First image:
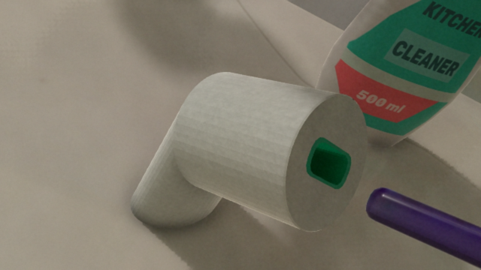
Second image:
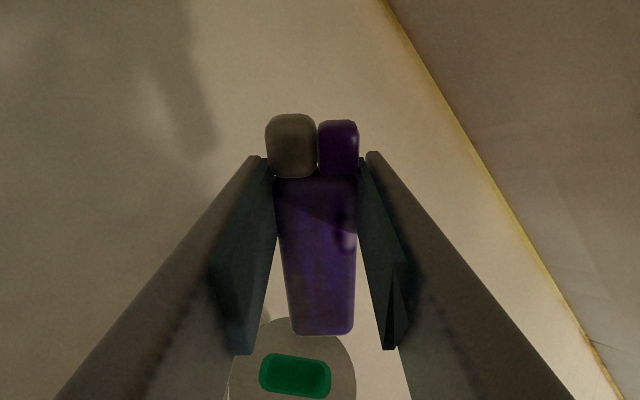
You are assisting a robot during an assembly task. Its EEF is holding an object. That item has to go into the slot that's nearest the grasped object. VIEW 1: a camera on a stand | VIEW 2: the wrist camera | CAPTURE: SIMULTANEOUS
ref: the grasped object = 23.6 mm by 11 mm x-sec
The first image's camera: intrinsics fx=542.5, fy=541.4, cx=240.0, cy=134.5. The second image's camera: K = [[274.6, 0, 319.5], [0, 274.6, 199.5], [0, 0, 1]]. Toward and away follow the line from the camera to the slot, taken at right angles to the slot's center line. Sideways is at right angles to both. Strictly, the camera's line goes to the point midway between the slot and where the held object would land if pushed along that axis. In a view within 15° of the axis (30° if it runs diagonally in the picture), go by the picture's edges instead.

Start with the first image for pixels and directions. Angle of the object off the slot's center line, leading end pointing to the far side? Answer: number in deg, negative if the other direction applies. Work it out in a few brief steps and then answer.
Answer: If it were straight, the object would be seen about 64° from end-on
It's seen about 78° from end-on
Its tail end leans 78 - 64 = 14° to the far side, so its leading end points to the near side
Final answer: -14
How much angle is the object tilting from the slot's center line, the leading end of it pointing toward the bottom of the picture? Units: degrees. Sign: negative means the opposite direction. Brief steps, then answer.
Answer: Leading end at (372, 200)
30 mm back along its center line: (465, 241)
If it were straight, that would be at (463, 231)
The difference has a component of 9.9 px toward the bottom of the picture
At about 3.39 px/mm, that's 9.9 / 3.39 = 2.9 mm
Its tail end leans asin(2.9 / 30) = 6° that way, so its leading end points toward the top of the picture
Final answer: -6
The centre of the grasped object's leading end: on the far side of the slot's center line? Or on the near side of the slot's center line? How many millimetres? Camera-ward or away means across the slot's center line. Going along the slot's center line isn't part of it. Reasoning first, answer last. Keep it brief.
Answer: The first image: leading end at (372, 200), slot at (329, 164)
The second image: leading end at (322, 327), slot at (295, 375)
Let g be the gap along the axis, d the offset away from the first image's camera, and s the offset downward in the first image
s ≈ 7.6 mm
In the first image it looks 16.4 mm out along the axis: 0.85 g + 0.52 d - 0.01 s = 16.4
In the second image it looks 2.7 mm across the axis (right is positive): -0.92 d - 0.38 s = 2.7
Solving: g = 23.1 mm, d = -6.1 mm
Final answer: 6.1 mm to the near side
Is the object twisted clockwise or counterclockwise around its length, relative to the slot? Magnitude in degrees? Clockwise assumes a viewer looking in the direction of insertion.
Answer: 3° counterclockwise
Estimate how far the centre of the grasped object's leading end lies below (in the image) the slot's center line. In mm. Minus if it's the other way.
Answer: 7.6
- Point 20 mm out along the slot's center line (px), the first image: (378, 178)
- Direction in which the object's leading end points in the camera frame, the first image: [-0.82, -0.35, 0.45]
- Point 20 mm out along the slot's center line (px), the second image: (305, 350)
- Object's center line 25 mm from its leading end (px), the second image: (320, 280)
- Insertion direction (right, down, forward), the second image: [-0.22, 0.80, 0.56]
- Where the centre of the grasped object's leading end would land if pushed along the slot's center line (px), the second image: (310, 356)
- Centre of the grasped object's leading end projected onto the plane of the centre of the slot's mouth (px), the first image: (314, 181)
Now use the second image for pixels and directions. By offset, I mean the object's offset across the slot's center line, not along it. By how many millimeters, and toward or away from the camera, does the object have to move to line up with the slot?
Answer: 9.4 mm toward the camera.
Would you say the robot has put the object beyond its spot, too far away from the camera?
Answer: Yes
